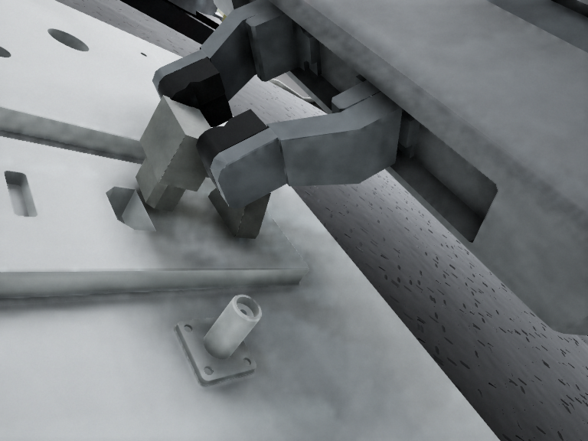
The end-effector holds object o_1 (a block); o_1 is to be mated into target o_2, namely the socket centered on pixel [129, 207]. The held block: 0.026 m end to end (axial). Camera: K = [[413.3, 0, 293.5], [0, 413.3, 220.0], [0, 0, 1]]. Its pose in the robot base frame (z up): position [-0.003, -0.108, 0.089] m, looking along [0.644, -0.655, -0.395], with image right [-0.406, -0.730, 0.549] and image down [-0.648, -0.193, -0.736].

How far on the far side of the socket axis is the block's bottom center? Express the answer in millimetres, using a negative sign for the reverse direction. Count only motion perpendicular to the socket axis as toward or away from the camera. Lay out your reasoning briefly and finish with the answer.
Bottom at x=152, y=192, socket at x=129, y=207
Gap along the axis ≈ 2.8 mm
Pushed straight in, it lands at x=149, y=199
Its miss has a component of 16.2 px away from the camera
Scale that way ≈ 1.81 px/mm
Offset = 16.2 / 1.81 = 9.0 mm
Answer: +9.0
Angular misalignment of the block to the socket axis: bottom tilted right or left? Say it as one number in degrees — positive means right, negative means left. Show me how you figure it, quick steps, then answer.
Bottom at x=152, y=192
20 mm back along its center line: x=182, y=139
If it were straight, that would be at x=181, y=138
The difference has a component of 1.0 px right
At about 3.68 px/mm, that's 1.0 / 3.68 = 0.3 mm
Its top leans asin(0.3 / 20) = 1° that way, so its bottom points left
Answer: -1
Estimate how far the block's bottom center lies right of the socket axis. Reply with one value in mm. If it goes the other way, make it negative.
+3.9
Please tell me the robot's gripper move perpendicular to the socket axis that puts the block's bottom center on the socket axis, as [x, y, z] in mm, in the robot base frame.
[-6.6, 7.2, 0.0]
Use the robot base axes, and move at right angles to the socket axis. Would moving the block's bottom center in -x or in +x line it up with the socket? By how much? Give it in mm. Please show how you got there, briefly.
Move right ≈ -3.9 mm, along [-0.41, -0.91, 0.00]
Move away from the camera ≈ -9.0 mm, along [0.91, -0.41, 0.00]
x: -3.9 × -0.41 + -9.0 × 0.91 = -6.6 mm
Answer: 6.6 mm -x
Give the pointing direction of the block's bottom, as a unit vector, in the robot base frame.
[0.00, 0.02, -1.00]
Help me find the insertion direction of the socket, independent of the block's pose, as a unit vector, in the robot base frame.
[0.00, 0.00, -1.00]
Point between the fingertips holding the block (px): x=183, y=141
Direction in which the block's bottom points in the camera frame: [-0.56, 0.73, 0.39]
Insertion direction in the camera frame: [-0.55, 0.74, 0.40]
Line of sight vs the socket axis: 57°
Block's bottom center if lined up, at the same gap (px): x=132, y=200
